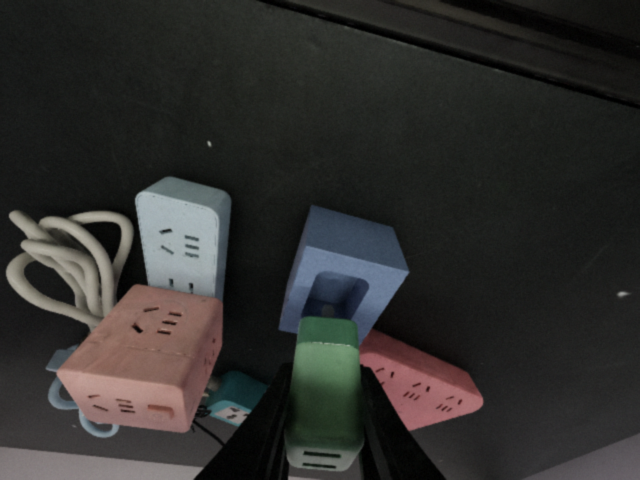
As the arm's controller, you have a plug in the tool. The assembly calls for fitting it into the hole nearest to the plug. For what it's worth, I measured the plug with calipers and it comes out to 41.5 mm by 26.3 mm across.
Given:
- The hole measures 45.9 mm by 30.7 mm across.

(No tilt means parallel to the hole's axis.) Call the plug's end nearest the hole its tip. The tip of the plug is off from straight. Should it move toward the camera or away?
away
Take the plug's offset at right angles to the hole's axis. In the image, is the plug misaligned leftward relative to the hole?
Yes
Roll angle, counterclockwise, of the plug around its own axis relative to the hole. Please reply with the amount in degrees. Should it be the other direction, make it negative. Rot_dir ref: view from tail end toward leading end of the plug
+13
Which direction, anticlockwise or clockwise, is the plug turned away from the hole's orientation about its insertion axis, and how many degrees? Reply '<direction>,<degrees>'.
anticlockwise,13
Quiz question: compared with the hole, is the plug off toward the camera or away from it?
Toward it
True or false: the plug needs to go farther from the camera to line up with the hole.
True
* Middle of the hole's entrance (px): [333, 302]
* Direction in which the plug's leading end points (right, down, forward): [0.06, -0.64, 0.77]
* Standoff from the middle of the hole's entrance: 11 mm
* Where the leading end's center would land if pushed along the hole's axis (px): [327, 296]
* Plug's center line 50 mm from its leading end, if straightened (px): [325, 419]
